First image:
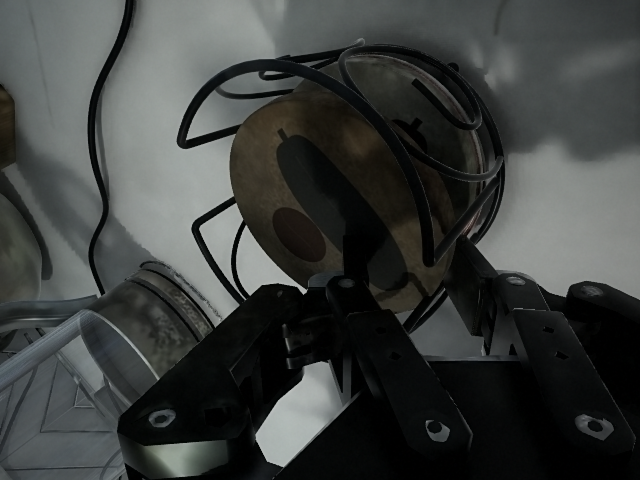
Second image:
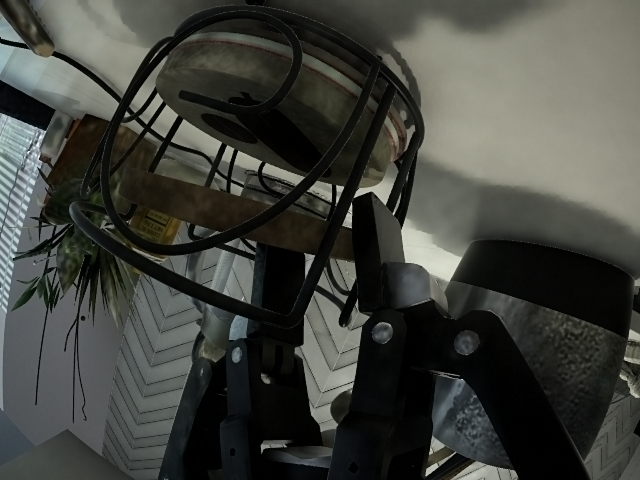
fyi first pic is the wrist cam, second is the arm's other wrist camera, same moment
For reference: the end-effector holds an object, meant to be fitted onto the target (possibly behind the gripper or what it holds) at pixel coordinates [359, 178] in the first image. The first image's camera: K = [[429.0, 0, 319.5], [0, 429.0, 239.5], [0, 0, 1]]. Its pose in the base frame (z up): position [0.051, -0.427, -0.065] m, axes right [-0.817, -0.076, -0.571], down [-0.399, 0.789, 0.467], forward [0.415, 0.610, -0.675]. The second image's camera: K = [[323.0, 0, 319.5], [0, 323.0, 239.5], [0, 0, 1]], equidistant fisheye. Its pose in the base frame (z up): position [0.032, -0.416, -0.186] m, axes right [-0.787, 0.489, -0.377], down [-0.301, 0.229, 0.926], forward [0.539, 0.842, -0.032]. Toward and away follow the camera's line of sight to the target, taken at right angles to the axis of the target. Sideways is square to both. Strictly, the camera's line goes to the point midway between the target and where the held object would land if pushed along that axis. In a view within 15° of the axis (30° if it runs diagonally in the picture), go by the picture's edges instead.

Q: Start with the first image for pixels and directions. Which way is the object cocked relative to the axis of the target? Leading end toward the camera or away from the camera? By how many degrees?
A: Toward, 4°
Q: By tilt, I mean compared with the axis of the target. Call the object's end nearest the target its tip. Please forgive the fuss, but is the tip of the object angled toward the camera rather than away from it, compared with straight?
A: Yes
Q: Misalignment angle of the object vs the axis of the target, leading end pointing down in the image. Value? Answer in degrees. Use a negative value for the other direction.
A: -7
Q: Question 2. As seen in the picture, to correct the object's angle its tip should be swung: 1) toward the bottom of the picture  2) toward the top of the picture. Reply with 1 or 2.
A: 1
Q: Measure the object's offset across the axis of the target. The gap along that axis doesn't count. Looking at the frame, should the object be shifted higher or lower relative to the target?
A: Higher
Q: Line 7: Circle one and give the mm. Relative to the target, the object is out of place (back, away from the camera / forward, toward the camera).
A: Forward, toward the camera, 1.3 mm
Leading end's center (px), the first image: (337, 209)
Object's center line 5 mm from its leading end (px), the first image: (330, 216)
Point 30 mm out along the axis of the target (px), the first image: (322, 205)
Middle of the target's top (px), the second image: (265, 138)
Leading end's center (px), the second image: (250, 200)
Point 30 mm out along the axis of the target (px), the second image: (234, 206)
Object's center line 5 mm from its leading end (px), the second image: (247, 213)
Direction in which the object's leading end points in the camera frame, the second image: [0.27, -0.96, -0.05]
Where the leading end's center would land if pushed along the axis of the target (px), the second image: (276, 141)
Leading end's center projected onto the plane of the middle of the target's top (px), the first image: (368, 186)
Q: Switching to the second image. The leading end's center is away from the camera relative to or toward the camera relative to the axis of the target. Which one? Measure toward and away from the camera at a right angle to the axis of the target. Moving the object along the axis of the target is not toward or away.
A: Toward
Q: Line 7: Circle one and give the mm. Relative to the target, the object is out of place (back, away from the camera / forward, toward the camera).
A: Forward, toward the camera, 2.2 mm
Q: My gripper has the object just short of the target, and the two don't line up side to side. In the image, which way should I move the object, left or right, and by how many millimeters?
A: Left, 4.9 mm
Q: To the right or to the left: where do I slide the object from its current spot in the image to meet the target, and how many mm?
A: To the left, 4.9 mm
